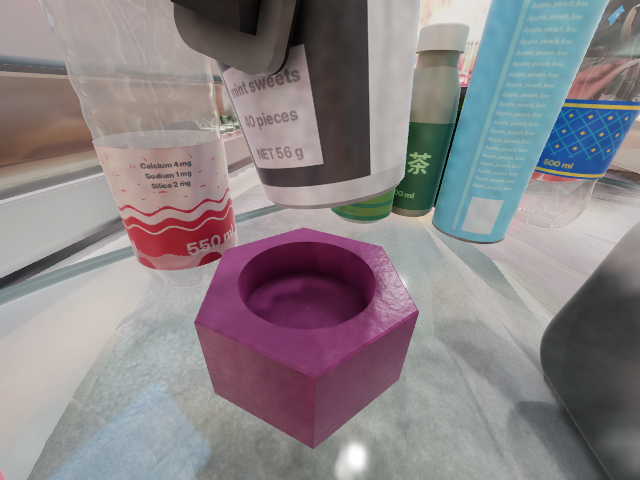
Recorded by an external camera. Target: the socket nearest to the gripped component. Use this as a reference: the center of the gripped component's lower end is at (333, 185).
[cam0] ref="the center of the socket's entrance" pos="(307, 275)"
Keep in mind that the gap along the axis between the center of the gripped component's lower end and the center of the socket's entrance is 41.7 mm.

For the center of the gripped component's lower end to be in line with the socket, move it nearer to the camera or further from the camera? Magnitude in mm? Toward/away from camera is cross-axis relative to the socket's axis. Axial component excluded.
2.8 mm nearer

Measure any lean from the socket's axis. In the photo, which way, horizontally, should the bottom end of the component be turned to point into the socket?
Left

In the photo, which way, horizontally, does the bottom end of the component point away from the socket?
Right

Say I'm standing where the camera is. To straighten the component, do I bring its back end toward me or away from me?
Toward
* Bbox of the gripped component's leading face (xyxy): [268, 168, 402, 210]
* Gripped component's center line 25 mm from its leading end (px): (323, 114)
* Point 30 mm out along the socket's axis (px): (308, 215)
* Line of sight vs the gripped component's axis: 75 degrees
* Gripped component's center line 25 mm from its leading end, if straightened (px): (338, 113)
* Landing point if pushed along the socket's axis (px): (328, 272)
